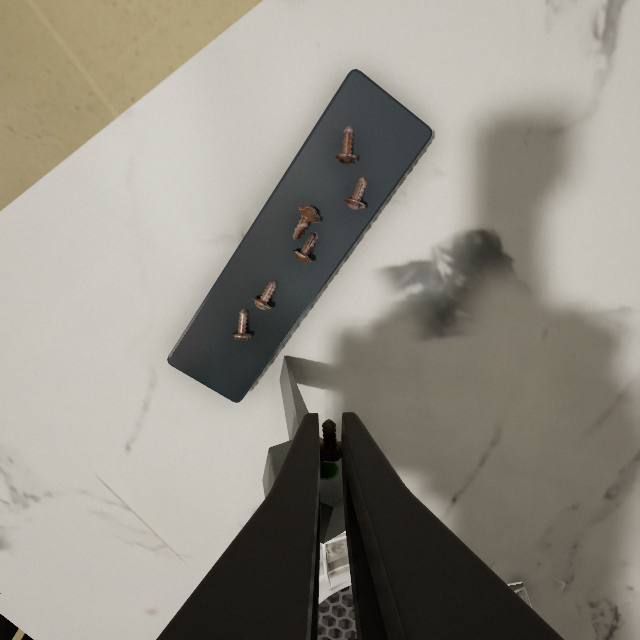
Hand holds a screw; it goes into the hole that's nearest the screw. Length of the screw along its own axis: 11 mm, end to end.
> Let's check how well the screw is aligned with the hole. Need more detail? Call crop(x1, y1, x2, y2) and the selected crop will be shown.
crop(260, 410, 430, 580)
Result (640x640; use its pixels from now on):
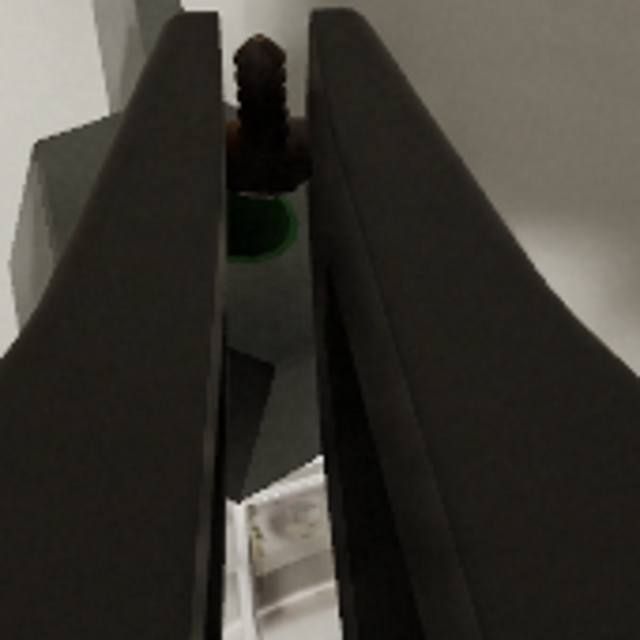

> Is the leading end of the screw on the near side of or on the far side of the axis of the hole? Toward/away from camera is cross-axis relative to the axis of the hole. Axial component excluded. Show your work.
Leading end at (265, 173), hole at (226, 212)
Gap along the axis ≈ 10.5 mm
Pushed straight in, it lands at (231, 304)
Its miss has a component of 87.5 px to the near side
Scale that way ≈ 9.48 px/mm
Offset = 87.5 / 9.48 = 9.2 mm
=> Near side

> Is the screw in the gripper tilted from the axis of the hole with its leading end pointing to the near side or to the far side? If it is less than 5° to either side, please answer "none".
Far side

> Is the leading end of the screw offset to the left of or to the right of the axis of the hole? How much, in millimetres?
Right, 1.9 mm

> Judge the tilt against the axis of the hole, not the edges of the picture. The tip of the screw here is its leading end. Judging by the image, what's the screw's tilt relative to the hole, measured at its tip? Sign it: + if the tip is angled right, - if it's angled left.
13°
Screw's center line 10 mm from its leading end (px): (258, 49)
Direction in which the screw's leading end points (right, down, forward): [0.05, 0.89, 0.46]
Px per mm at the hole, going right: 14.2
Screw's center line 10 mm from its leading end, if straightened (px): (299, 40)
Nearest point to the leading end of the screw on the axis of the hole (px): (257, 87)
